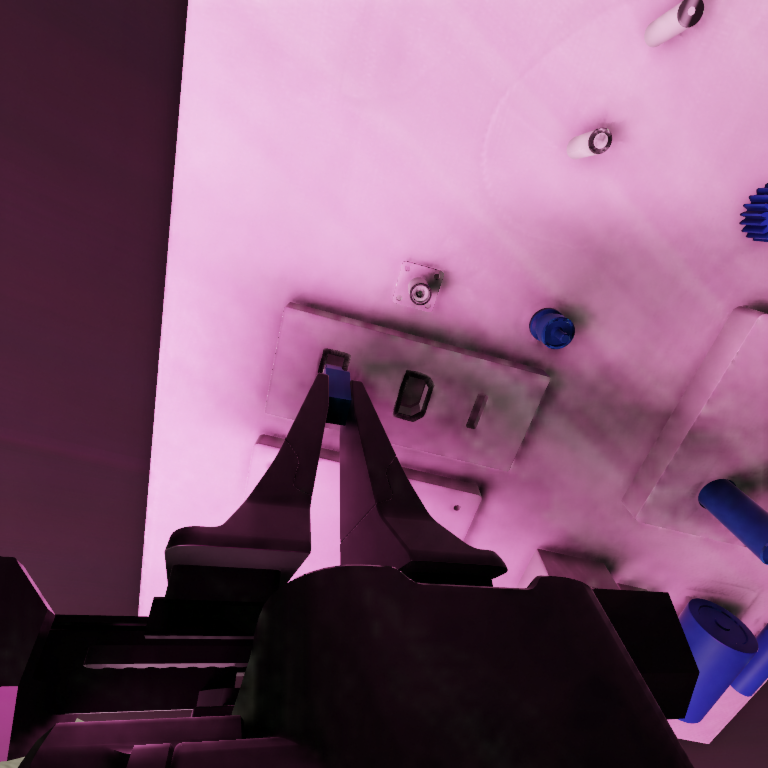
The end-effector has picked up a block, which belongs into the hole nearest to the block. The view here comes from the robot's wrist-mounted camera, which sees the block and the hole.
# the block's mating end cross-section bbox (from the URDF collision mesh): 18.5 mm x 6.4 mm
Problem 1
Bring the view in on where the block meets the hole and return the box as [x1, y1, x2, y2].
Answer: [270, 340, 370, 440]
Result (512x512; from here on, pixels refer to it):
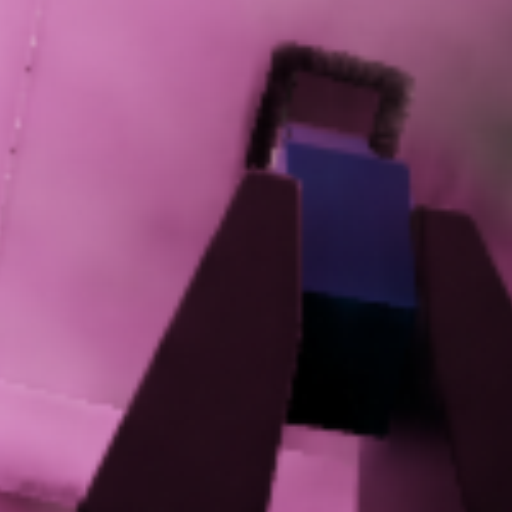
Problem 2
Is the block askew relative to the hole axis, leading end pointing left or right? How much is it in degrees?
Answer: Left, 11 degrees
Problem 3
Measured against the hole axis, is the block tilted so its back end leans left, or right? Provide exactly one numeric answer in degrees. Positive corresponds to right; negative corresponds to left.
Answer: 11
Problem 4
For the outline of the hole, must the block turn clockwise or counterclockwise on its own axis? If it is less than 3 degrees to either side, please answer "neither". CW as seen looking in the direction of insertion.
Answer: neither
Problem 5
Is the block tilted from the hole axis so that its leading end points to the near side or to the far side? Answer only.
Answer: Far side
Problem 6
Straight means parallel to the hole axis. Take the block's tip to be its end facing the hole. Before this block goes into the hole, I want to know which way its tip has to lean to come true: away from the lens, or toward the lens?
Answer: Toward the lens
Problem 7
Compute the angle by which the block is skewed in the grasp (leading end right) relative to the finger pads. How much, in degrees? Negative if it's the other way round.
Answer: 0
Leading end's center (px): (298, 238)
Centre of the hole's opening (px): (311, 186)
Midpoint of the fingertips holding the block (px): (331, 229)
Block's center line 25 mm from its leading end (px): (336, 356)
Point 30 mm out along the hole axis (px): (262, 340)
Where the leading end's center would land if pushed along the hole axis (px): (314, 187)
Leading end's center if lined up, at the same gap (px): (295, 237)
